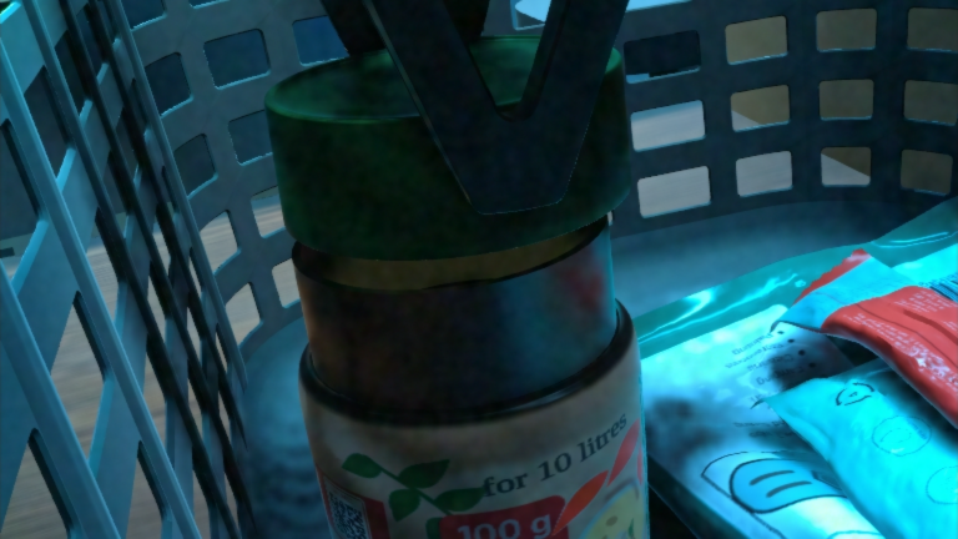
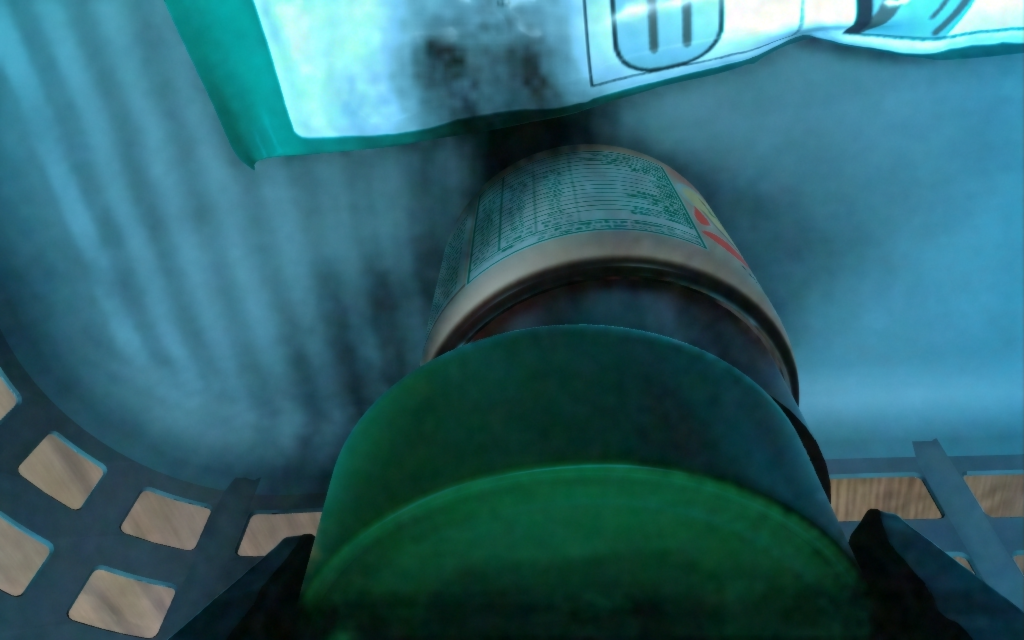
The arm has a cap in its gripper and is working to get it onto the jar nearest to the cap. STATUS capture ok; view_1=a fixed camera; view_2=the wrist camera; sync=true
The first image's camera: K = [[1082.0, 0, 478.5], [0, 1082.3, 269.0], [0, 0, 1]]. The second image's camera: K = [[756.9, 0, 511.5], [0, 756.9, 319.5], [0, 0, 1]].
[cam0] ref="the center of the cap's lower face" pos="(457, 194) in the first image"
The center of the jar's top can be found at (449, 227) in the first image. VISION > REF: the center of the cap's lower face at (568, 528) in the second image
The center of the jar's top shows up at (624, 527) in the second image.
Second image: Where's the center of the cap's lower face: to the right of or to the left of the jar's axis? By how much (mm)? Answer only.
8 mm left
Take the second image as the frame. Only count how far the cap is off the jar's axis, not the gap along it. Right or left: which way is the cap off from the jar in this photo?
It's off to the left.
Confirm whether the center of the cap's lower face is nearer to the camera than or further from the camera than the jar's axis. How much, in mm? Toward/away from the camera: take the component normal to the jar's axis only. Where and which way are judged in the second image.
5 mm nearer
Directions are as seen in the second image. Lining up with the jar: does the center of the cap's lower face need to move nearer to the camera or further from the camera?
further
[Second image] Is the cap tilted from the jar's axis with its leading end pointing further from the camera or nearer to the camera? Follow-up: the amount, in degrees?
0.8° further
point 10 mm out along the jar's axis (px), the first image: (441, 176)
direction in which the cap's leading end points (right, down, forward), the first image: [0.11, 0.92, 0.38]
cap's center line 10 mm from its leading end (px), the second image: (573, 586)
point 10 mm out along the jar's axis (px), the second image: (634, 583)
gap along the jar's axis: 3 mm
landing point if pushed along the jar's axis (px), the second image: (567, 511)
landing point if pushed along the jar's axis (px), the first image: (459, 210)
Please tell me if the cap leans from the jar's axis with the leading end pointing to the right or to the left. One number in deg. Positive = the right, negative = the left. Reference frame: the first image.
-0.8
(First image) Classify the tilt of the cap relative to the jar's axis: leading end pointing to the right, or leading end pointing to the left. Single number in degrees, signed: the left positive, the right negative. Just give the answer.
0.8
